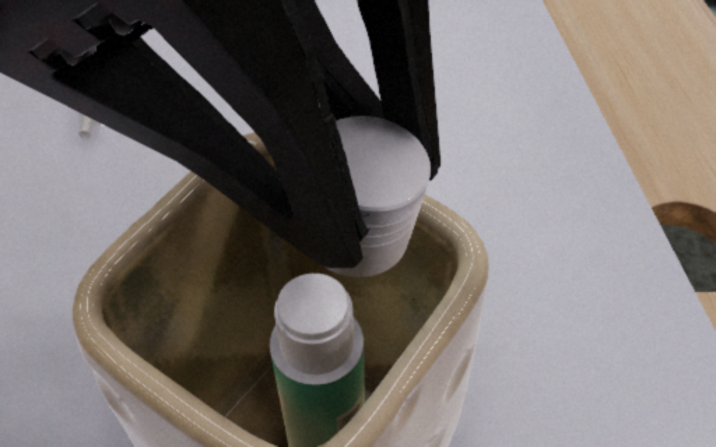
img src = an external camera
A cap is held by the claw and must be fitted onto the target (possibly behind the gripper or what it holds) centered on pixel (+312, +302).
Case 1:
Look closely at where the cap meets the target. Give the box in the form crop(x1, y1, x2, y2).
crop(160, 90, 480, 410)
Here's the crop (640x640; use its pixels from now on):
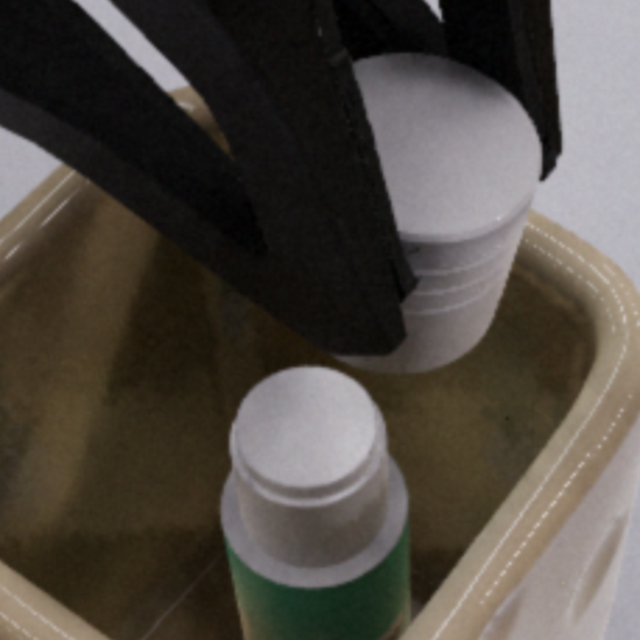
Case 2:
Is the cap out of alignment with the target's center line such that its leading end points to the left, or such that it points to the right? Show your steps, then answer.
Leading end at [389, 282]
20 mm back along its center line: [413, 171]
If it were straight, that would be at [387, 166]
The difference has a component of 26.1 px to the right
At about 9.56 px/mm, that's 26.1 / 9.56 = 2.7 mm
Its top leans asin(2.7 / 20) = 8° that way, so its leading end points to the left
So: Left
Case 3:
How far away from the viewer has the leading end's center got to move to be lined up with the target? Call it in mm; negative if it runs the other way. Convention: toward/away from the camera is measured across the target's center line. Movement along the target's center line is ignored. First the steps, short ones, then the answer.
Leading end at [389, 282], target at [306, 424]
Gap along the axis ≈ 20.2 mm
Pushed straight on, it lands at [391, 380]
Its miss has a component of 39.2 px away from the viewer
Scale that way ≈ 6.79 px/mm
Offset = 39.2 / 6.79 = 5.8 mm
So: -5.8
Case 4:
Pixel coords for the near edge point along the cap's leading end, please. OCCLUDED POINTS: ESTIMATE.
[396, 374]
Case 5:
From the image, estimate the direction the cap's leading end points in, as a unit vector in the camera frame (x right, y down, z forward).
[-0.13, 0.59, 0.80]
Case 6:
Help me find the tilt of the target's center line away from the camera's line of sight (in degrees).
32 degrees
